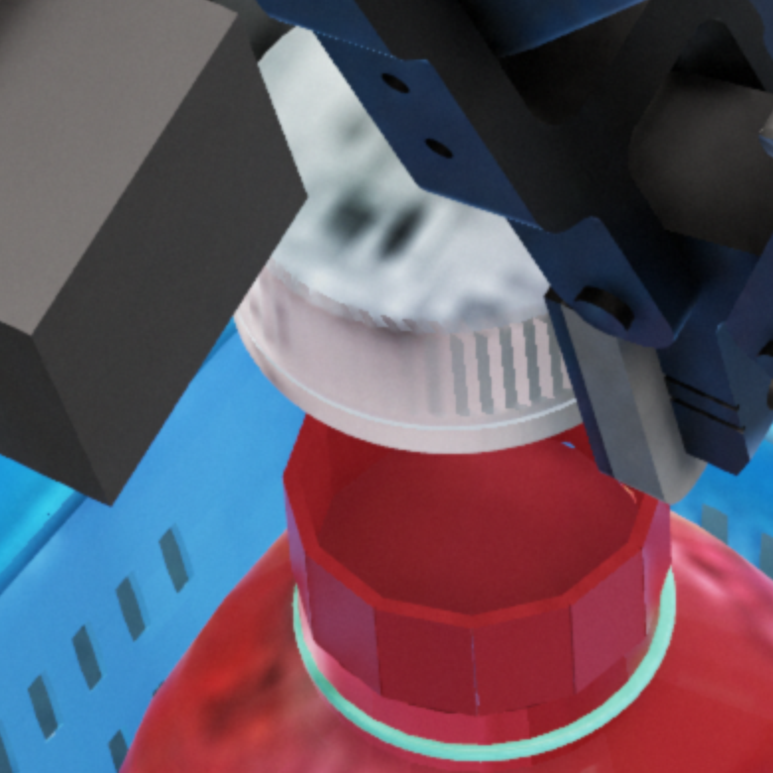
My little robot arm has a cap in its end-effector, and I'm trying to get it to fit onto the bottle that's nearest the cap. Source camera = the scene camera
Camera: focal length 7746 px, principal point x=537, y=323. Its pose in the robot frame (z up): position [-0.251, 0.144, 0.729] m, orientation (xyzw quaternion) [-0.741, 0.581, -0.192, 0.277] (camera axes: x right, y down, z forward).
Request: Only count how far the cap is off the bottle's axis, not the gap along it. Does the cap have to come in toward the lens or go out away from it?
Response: out

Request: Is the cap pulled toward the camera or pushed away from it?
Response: pulled

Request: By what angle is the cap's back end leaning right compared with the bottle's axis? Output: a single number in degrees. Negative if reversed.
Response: -1

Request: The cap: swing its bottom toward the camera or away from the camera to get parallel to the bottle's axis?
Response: toward

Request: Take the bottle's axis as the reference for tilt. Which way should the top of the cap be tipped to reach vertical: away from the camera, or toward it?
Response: away

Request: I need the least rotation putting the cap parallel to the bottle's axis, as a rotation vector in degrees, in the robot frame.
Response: [0, 2, 0]

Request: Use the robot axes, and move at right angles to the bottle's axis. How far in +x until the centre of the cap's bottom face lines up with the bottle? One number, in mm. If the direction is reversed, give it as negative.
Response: +3

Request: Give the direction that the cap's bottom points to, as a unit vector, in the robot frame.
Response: [0.03, 0.00, -1.00]

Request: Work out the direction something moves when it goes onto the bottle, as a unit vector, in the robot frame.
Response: [0.00, 0.00, -1.00]

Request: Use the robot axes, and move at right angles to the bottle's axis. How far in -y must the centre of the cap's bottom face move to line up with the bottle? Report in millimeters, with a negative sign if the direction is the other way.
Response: -1
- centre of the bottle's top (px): x=475, y=474
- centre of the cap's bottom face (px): x=461, y=266
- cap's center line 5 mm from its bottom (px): x=457, y=230
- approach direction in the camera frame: [0.04, 0.63, 0.77]
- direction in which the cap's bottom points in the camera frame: [0.05, 0.61, 0.79]
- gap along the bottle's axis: 33 mm
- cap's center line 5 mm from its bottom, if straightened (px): x=458, y=228
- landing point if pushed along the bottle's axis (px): x=477, y=504
